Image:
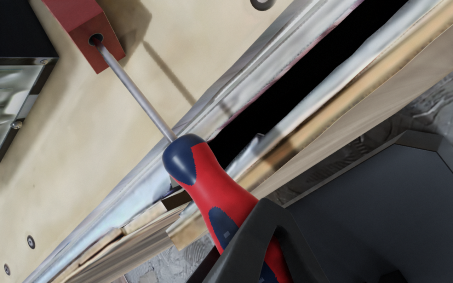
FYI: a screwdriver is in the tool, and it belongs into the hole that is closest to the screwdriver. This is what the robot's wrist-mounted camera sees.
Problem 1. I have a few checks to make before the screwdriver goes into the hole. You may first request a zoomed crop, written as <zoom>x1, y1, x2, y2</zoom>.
<zoom>70, 0, 170, 100</zoom>
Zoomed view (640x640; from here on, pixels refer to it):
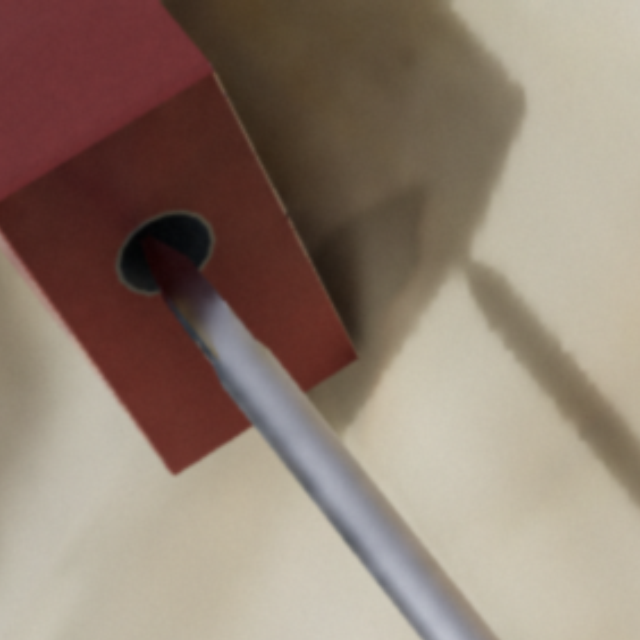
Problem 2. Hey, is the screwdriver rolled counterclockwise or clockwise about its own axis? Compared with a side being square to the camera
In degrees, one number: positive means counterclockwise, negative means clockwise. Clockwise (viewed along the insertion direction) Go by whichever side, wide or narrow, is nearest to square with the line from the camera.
-10.3
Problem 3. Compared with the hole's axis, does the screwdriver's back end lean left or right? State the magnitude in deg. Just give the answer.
0.2 degrees right
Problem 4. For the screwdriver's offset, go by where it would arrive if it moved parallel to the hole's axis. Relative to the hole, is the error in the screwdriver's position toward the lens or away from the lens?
Toward the lens
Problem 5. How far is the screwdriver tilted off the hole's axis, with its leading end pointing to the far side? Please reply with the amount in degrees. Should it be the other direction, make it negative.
-0.9
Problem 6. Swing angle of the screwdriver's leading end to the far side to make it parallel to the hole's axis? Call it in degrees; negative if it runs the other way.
0.9
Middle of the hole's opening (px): (166,252)
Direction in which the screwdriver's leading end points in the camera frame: [-0.62, -0.74, 0.25]
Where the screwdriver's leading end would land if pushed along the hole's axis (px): (139,232)
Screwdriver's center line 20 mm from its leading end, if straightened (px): (280,412)
